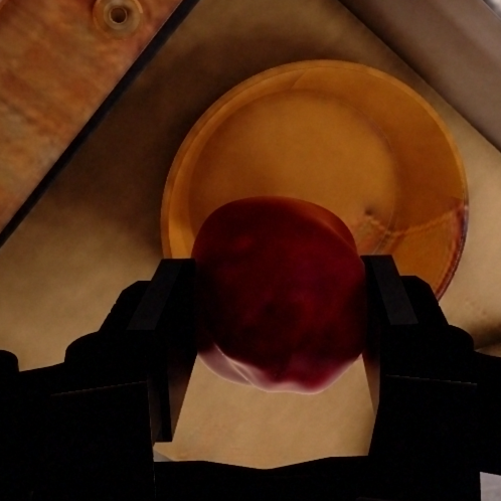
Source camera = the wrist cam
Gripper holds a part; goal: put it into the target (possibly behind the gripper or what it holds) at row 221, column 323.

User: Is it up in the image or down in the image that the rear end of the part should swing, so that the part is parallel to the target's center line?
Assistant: Up
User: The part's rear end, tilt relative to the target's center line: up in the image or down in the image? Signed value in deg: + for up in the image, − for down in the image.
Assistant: -3.1
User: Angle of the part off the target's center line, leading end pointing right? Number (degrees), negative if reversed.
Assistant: 4.4
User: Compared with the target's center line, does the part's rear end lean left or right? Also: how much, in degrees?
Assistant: Left, 4.4°
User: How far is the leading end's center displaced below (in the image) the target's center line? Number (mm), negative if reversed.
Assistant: 10.3
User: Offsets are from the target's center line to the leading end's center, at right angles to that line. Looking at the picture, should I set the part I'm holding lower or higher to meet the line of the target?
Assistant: higher
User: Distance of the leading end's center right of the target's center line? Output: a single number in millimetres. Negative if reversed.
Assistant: -14.8
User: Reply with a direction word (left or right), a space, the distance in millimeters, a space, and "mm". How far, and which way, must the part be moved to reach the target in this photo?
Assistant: right 14.8 mm
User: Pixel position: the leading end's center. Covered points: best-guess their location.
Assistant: [273, 271]
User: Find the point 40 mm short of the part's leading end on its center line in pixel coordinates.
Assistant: [296, 342]
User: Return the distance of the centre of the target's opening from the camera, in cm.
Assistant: 18.3 cm
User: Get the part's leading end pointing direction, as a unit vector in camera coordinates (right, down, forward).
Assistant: [-0.18, -0.24, 0.96]
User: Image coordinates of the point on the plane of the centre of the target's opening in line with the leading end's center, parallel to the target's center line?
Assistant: [267, 263]
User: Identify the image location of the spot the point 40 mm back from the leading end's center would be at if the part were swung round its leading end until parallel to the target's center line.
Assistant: [312, 331]
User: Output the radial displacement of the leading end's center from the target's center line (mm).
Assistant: 18.0 mm
